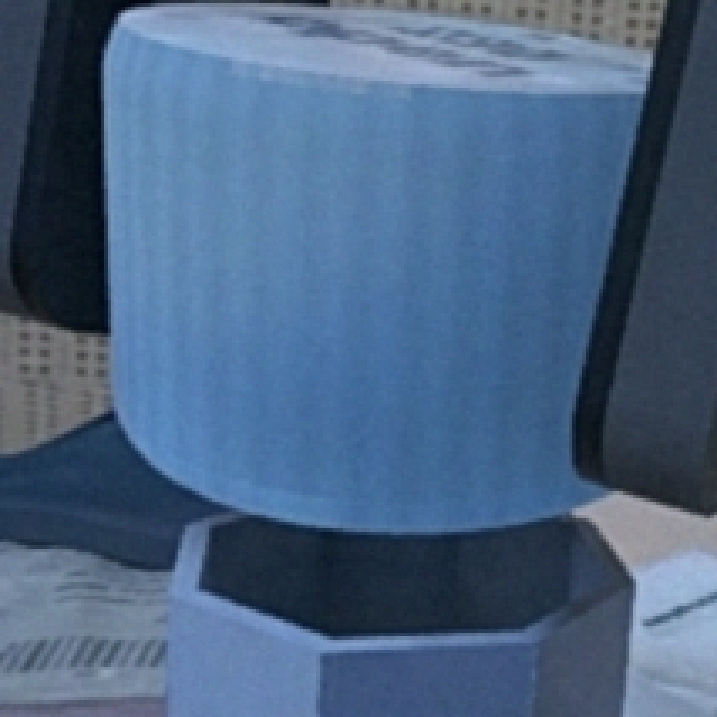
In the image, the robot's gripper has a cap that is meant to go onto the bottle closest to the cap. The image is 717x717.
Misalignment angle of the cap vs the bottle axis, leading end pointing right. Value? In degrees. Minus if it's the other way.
1

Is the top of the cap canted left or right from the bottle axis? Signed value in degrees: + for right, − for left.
-1

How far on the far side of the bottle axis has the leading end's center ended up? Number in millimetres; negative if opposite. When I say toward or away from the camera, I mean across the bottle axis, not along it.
3.6

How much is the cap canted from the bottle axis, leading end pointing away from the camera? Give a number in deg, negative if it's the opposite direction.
10

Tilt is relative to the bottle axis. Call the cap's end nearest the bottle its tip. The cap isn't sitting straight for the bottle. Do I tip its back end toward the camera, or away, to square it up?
Away
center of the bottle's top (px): (408, 553)
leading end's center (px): (411, 401)
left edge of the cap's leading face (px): (124, 391)
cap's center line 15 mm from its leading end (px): (420, 169)
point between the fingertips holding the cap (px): (402, 290)
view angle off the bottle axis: 69°
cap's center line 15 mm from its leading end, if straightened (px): (425, 163)
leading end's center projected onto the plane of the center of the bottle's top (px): (404, 532)
